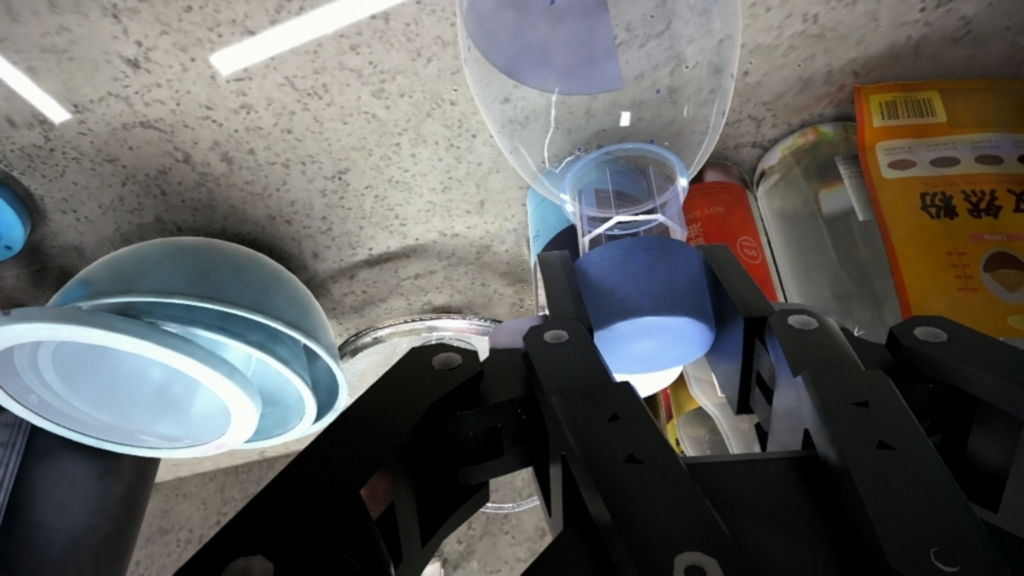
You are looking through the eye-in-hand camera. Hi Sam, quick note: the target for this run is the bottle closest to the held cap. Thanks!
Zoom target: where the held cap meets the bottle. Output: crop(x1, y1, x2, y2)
crop(490, 170, 710, 390)
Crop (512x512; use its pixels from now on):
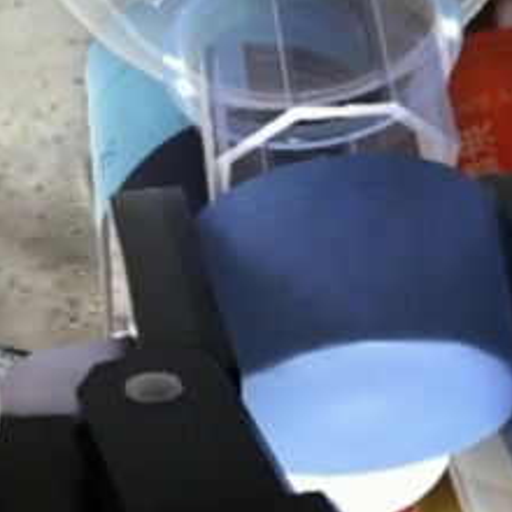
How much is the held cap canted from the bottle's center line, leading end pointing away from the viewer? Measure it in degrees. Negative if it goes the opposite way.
-5
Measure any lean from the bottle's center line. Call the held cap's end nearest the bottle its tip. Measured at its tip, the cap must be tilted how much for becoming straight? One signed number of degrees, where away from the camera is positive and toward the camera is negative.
+5°
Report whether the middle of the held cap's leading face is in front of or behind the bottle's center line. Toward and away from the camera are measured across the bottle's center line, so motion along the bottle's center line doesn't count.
Behind
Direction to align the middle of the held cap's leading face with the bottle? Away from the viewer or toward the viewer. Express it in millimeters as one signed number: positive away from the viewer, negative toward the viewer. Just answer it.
-2.1
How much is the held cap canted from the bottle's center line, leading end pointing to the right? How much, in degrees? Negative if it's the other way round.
0
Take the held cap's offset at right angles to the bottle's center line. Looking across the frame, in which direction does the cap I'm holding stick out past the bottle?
To the left.
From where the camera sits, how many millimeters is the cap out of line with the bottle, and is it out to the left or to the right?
0.6 mm, to the left
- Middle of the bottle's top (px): (333, 184)
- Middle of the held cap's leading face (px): (336, 240)
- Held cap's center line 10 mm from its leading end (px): (350, 332)
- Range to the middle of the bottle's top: 17.1 cm
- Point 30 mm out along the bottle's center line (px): (379, 456)
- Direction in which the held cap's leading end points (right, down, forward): [-0.05, -0.86, 0.51]
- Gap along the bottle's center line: 5.2 mm
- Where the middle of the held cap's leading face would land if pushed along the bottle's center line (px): (329, 197)
